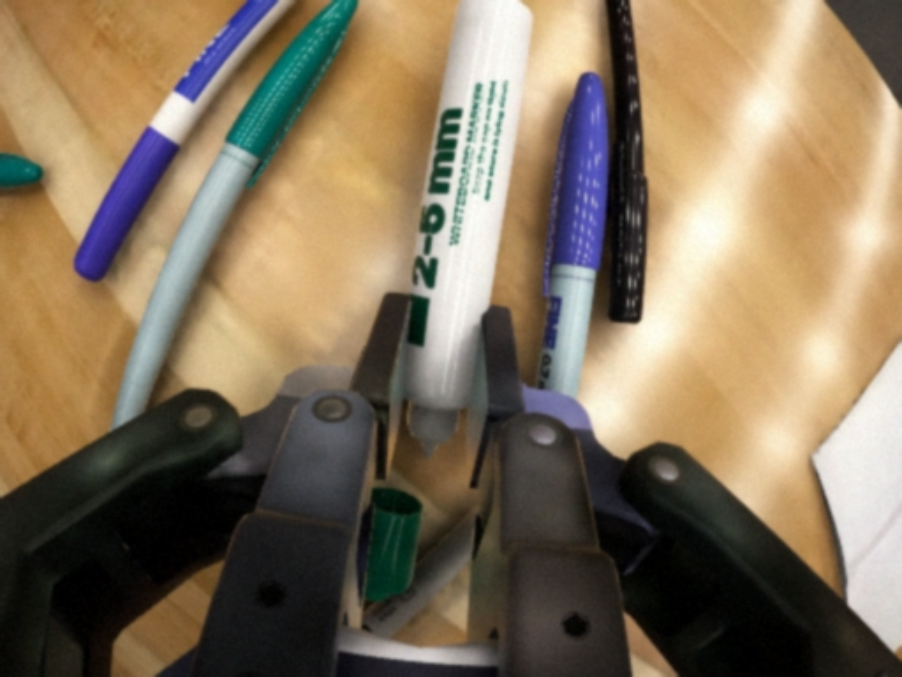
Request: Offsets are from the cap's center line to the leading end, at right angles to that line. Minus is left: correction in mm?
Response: -5.7 mm
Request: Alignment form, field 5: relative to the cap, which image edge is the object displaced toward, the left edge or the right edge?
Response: Right edge
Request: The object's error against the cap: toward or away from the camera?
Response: Away
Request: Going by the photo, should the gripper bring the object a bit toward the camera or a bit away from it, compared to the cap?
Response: A bit toward the camera, 3.3 mm.
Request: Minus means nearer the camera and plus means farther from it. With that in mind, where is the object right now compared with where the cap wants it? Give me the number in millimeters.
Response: +3.3 mm
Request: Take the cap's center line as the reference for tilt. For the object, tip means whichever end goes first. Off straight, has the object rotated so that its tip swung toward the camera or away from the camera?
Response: Away from the camera
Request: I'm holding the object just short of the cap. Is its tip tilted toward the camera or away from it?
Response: Away from the camera.
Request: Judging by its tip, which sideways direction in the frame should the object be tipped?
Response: Left
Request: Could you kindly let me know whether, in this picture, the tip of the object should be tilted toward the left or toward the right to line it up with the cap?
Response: The tip should be tilted toward the left.
